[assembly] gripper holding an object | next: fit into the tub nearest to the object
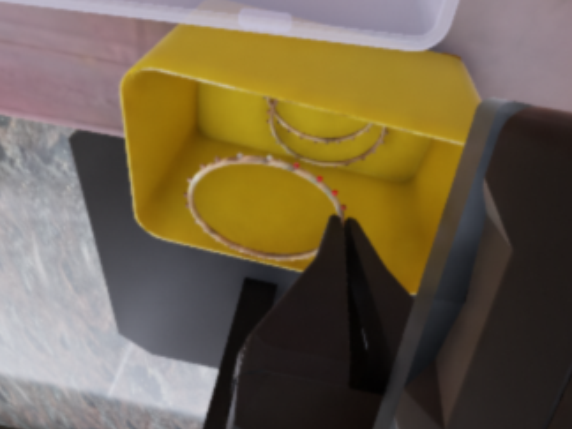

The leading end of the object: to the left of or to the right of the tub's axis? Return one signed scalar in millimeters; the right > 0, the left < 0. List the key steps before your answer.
Leading end at [265, 210], tub at [298, 200]
Gap along the axis ≈ 8.6 mm
Pushed straight in, it lands at [270, 194]
Its miss has a component of 28.5 px to the left
Scale that way ≈ 2.75 px/mm
Offset = 28.5 / 2.75 = 10.4 mm
Answer: -10.4

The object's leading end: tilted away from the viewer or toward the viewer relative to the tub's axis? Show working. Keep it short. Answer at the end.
Leading end at [265, 210]
10 mm back along its center line: [259, 234]
If it were straight, that would be at [260, 232]
The difference has a component of 1.8 px away from the viewer
At about 1.91 px/mm, that's 1.8 / 1.91 = 0.9 mm
Its back end leans asin(0.9 / 10) = 5° that way, so its leading end points toward the viewer
Answer: Toward

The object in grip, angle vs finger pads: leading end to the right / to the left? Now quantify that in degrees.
Can't tell exactly from this view: probably between 10° left and 46° right. I'd look again from closer, or from another side.
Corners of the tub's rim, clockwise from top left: [122, 60], [522, 157], [421, 297], [138, 230]
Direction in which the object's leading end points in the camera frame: [0.17, -0.75, 0.64]
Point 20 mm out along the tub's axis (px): [289, 242]
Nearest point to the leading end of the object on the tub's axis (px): [294, 217]
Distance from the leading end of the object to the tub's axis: 10.4 mm
